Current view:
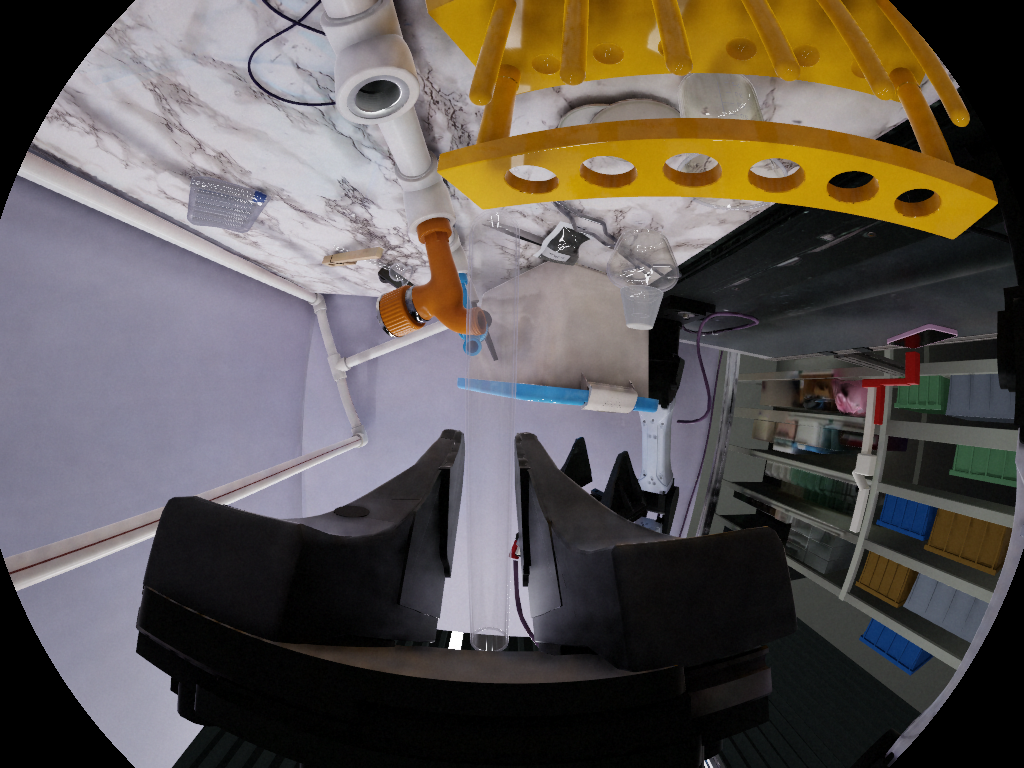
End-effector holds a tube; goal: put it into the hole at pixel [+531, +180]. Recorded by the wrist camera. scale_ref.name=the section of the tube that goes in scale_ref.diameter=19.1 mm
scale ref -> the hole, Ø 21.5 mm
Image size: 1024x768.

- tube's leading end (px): [495, 210]
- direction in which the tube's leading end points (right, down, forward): [0.03, -0.99, -0.12]
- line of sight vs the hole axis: 58°
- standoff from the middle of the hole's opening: 16.6 mm
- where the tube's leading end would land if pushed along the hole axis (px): [501, 176]
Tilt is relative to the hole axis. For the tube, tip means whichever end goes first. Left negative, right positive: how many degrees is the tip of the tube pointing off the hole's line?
-6°
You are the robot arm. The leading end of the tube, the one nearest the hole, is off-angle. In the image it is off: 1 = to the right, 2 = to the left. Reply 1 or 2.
2
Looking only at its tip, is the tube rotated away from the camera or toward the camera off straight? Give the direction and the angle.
Toward the camera, 7°
